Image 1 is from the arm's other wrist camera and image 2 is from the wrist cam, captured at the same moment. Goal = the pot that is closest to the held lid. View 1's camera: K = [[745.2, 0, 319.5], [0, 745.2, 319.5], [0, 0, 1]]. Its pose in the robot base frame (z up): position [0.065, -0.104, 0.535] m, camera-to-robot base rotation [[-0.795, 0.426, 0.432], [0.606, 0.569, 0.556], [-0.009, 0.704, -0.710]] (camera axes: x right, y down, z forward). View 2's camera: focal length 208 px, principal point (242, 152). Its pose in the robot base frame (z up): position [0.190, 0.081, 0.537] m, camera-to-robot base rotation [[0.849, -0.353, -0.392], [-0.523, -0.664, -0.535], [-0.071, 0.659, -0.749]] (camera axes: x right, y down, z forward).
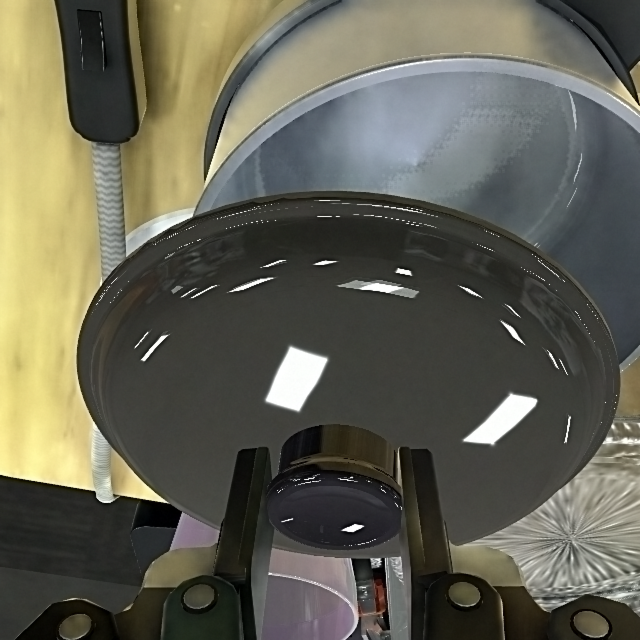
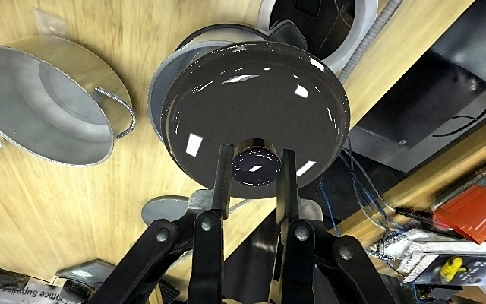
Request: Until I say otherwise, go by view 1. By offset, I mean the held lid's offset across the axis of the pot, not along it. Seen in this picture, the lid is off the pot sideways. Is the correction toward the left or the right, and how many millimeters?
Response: Toward the right, 24 mm
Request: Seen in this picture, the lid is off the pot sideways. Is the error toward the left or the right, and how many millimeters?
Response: Toward the left, 24 mm
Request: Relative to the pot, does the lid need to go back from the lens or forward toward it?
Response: Forward toward the lens, 7 mm.
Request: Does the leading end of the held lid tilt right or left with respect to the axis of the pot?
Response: right
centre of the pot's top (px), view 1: (434, 295)
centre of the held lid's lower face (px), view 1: (342, 408)
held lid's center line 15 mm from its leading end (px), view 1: (338, 462)
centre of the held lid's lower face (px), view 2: (254, 140)
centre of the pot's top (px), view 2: (225, 125)
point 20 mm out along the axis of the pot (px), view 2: (221, 140)
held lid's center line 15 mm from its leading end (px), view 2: (254, 155)
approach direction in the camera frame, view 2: [0.07, -0.66, 0.75]
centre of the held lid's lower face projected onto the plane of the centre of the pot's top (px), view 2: (255, 118)
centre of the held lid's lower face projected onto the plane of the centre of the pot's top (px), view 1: (340, 324)
